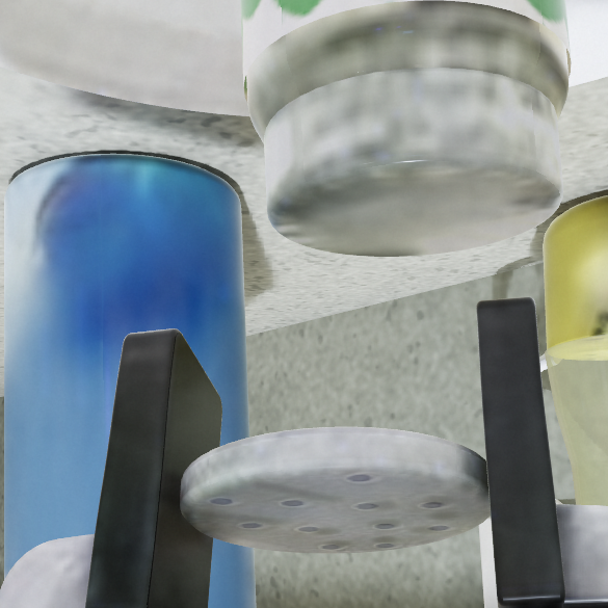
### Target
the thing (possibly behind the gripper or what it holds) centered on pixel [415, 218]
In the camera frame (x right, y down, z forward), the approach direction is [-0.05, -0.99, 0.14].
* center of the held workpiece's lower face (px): (338, 479)
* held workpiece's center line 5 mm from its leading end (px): (339, 518)
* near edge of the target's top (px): (420, 164)
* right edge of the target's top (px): (562, 210)
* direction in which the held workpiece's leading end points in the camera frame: [-0.03, -0.91, 0.41]
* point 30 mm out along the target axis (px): (428, 433)
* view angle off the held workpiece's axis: 72.1°
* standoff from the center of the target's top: 0.036 m
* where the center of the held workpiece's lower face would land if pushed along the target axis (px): (324, 207)
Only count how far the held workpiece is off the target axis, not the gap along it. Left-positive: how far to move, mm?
-12 mm
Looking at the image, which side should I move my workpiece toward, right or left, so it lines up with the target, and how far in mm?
Right, 12 mm
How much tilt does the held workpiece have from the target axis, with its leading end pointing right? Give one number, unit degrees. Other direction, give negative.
0.9
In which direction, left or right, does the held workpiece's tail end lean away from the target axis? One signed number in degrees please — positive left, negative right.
0.9
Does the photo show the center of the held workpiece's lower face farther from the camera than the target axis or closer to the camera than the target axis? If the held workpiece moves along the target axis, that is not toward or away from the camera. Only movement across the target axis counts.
closer
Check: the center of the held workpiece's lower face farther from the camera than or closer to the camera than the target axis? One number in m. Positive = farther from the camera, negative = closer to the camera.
-0.007
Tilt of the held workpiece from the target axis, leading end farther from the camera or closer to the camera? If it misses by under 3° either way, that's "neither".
farther
